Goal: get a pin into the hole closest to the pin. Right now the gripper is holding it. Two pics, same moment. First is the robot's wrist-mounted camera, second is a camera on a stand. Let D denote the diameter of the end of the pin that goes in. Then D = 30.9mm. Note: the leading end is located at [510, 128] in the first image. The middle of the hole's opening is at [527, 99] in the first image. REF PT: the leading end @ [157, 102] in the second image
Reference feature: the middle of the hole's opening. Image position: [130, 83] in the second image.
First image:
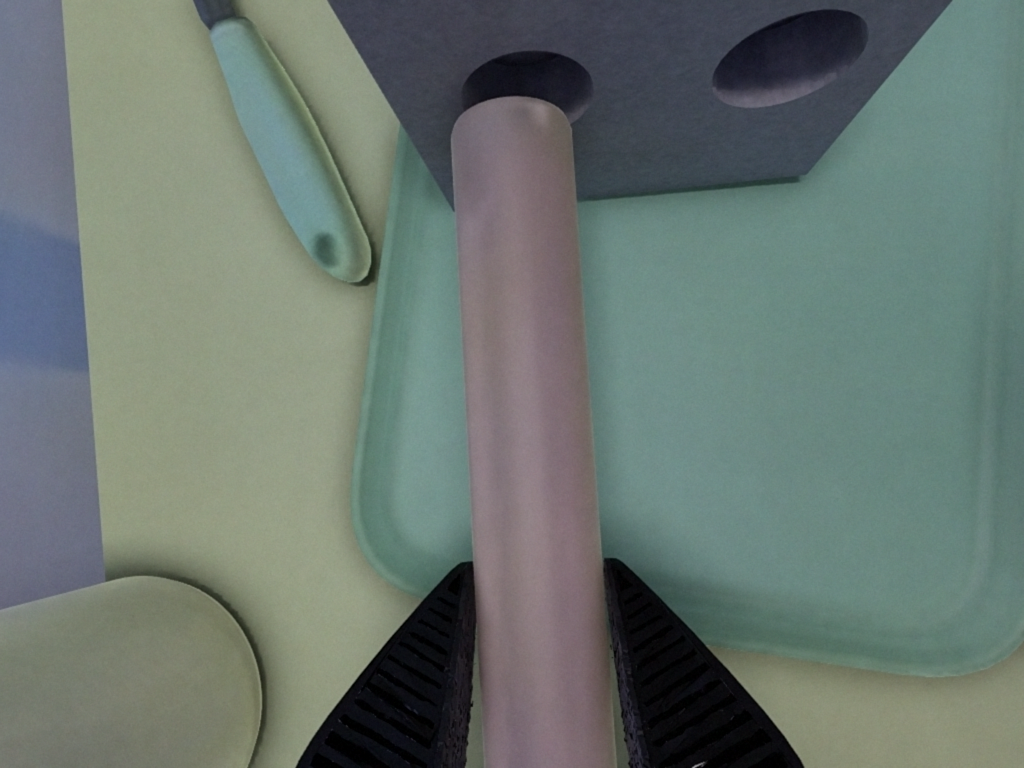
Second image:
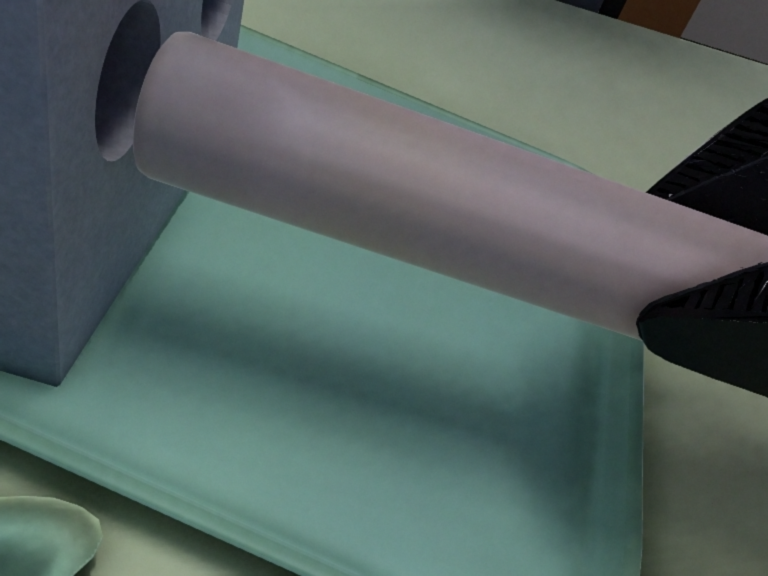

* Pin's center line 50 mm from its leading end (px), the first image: [523, 324]
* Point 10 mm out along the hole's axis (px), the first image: [529, 136]
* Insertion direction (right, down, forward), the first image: [-0.05, -0.99, 0.10]
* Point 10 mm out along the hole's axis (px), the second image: [176, 98]
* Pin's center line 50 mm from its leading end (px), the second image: [388, 180]
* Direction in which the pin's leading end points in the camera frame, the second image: [-0.95, -0.31, -0.09]
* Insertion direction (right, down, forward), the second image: [-0.95, -0.29, -0.07]
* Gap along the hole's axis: 7.5 mm
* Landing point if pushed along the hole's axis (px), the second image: [121, 90]
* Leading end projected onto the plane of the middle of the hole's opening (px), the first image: [509, 100]

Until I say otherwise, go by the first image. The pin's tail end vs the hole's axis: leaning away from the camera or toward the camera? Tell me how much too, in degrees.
Away, 1°

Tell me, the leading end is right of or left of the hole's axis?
Left

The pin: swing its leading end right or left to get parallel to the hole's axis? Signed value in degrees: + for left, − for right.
-1

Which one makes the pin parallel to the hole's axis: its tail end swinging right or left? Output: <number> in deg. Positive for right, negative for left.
-1

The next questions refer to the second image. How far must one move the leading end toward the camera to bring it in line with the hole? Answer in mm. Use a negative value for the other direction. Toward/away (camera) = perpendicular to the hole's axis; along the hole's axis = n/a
-4.0

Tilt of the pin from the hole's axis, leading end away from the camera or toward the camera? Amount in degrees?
Toward, 1°
